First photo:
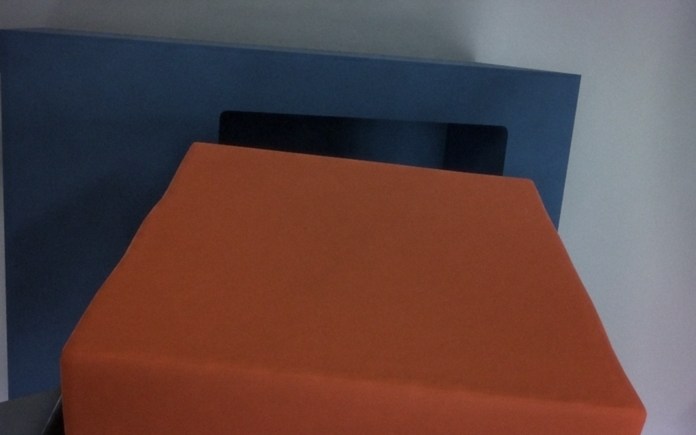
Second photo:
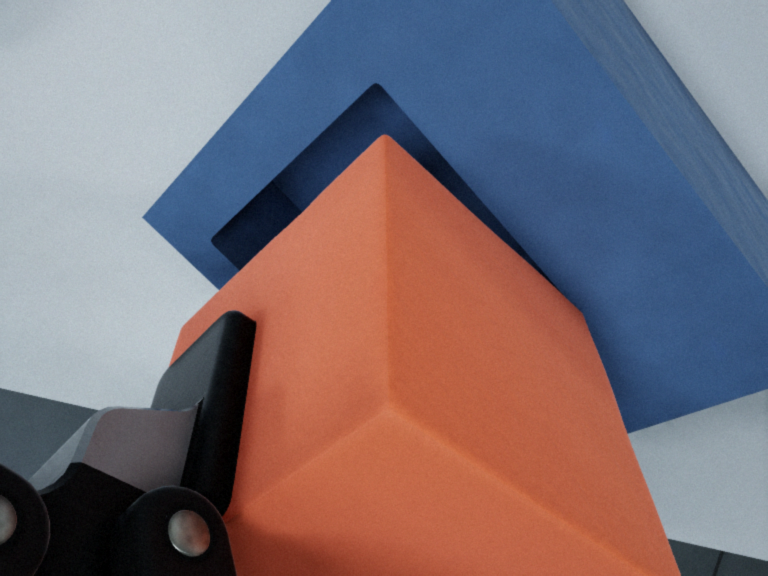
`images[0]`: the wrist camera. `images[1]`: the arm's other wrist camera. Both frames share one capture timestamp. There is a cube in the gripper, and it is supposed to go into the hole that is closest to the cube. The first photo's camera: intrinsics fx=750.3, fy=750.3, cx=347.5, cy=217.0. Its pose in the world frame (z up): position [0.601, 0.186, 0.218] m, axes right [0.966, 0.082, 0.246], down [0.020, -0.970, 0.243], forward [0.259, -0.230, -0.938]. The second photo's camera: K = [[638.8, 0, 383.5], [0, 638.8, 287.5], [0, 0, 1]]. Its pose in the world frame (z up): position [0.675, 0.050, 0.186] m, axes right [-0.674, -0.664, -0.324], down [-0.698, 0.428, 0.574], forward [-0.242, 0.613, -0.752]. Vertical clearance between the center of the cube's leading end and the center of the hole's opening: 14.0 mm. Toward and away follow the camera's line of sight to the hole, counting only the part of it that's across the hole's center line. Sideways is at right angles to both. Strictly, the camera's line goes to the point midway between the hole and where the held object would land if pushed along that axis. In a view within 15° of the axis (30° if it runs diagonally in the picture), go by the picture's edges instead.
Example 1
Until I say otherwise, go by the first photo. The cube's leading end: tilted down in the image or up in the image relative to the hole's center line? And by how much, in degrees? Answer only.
12 deg up

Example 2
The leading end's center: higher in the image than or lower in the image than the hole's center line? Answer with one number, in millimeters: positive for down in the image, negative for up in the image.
3

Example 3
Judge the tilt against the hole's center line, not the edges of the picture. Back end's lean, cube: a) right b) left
b

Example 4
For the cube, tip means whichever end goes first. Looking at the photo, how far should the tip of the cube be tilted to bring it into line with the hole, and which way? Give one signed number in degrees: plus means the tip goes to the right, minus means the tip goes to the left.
-16°

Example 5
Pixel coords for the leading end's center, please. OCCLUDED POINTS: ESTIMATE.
(344, 308)

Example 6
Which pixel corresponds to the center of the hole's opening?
(358, 269)

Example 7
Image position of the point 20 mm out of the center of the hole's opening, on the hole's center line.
(386, 303)

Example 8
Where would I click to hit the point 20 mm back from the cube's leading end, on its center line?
(341, 374)

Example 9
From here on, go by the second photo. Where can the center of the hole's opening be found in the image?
(374, 269)

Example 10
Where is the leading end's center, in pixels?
(382, 319)

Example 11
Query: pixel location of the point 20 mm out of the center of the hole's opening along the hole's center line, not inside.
(342, 322)

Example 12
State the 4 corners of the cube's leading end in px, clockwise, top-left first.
(180, 326), (384, 128), (584, 312), (380, 447)

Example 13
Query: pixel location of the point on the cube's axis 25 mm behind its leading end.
(384, 409)

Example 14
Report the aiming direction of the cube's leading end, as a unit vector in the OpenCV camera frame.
[-0.02, -0.62, 0.79]

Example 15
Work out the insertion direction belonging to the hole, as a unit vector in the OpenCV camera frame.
[0.32, -0.57, 0.75]

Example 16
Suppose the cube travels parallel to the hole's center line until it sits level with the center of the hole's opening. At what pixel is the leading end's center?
(402, 282)

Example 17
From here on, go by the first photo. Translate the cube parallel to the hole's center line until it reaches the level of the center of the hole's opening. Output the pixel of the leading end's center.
(328, 284)
